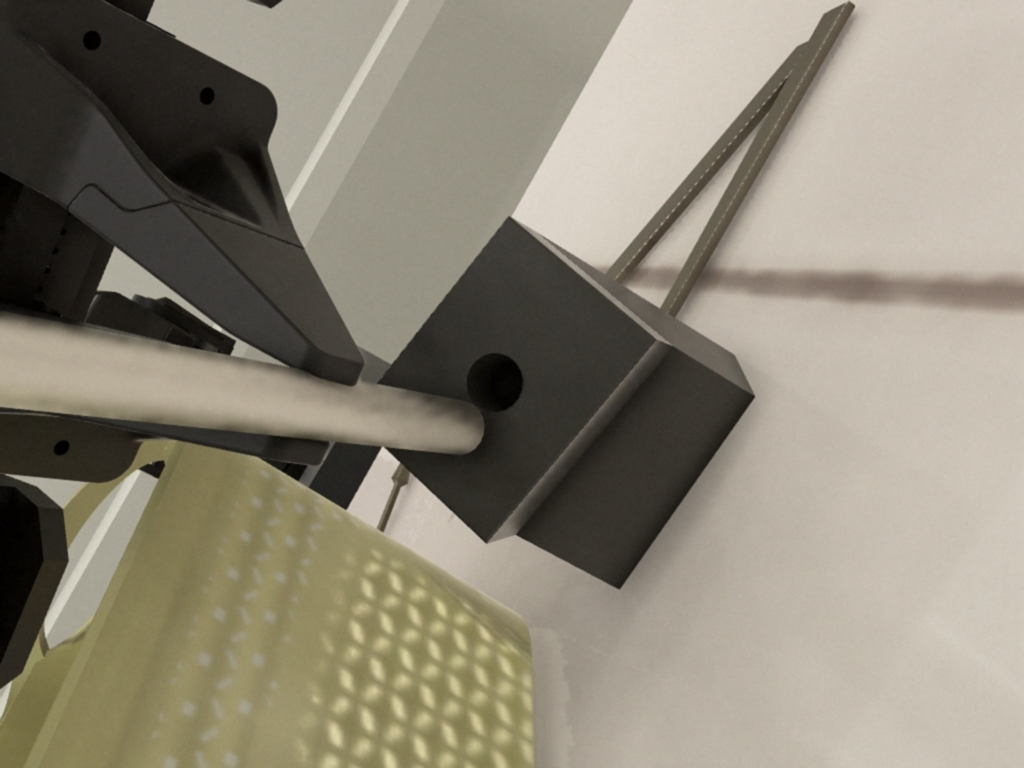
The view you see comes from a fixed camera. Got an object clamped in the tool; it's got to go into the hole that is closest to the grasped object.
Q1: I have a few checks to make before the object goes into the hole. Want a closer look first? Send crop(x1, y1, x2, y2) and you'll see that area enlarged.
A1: crop(330, 310, 550, 530)
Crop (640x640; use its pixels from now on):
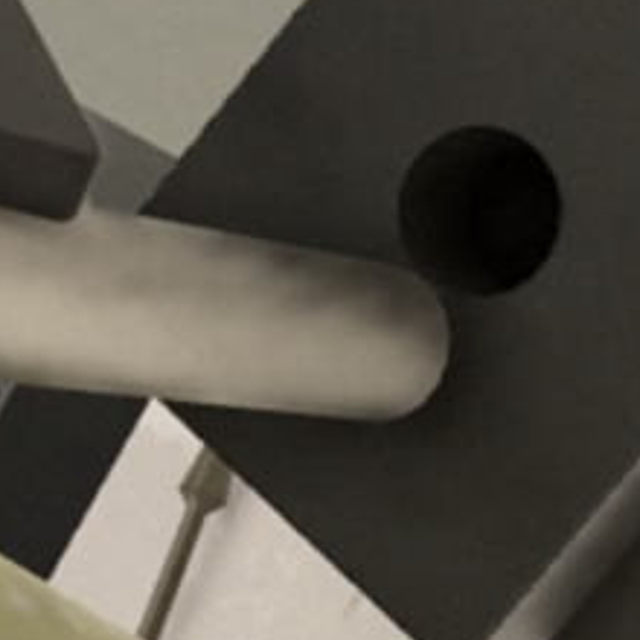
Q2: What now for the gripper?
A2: Tilt the object's rear end 4° toward the bottom of the picture and 9° nearer to the camera, pivoting on its leading end. Move the object 8.3 mm toward the top of the picture and 3.5 mm nearer to the camera. Then guide it straight in.
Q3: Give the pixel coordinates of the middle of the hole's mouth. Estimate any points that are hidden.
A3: (478, 211)
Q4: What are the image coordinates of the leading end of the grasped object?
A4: (387, 343)
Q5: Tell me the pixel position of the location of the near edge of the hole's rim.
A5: (561, 215)
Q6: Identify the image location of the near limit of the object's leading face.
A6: (457, 347)
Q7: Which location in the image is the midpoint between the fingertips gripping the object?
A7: (2, 284)
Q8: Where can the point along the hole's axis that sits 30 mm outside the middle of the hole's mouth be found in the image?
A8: (300, 190)
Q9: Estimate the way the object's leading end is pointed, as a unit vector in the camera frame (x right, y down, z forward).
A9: [0.44, 0.11, 0.89]
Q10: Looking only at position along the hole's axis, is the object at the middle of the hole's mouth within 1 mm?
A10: No
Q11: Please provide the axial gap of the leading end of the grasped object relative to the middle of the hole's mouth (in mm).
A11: 5.4
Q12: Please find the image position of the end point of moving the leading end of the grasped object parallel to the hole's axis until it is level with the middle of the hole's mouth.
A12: (416, 343)
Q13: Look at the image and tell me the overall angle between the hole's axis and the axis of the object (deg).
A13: 10
